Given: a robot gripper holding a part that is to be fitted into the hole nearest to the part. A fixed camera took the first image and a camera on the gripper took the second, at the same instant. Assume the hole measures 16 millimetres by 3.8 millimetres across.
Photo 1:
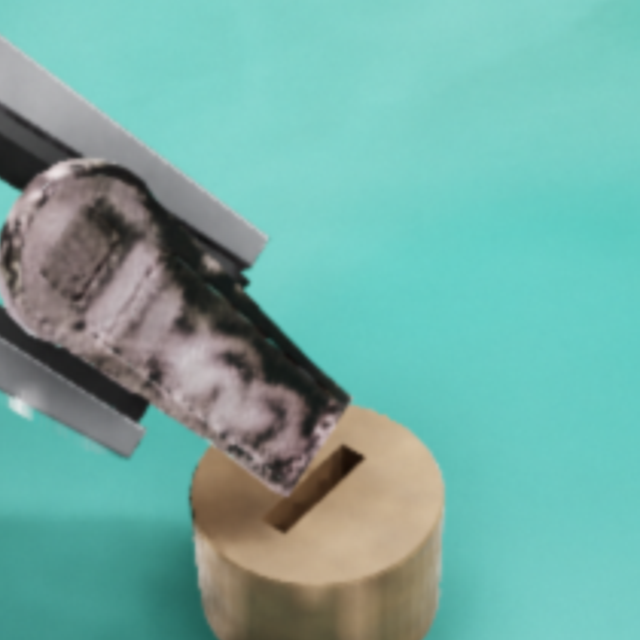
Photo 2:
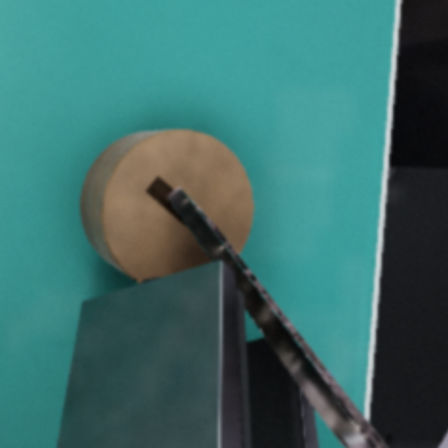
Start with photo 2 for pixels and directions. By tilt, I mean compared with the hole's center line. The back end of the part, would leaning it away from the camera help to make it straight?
No
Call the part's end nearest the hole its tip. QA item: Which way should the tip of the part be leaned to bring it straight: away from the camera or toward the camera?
The tip should be leaned 18° away from the camera.
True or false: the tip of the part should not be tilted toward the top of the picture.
True
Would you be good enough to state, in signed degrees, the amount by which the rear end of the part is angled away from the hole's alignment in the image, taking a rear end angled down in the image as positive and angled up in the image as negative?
+26°
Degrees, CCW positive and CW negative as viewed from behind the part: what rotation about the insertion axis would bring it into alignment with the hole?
3°
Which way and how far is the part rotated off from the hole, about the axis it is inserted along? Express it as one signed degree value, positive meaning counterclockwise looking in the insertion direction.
-3°
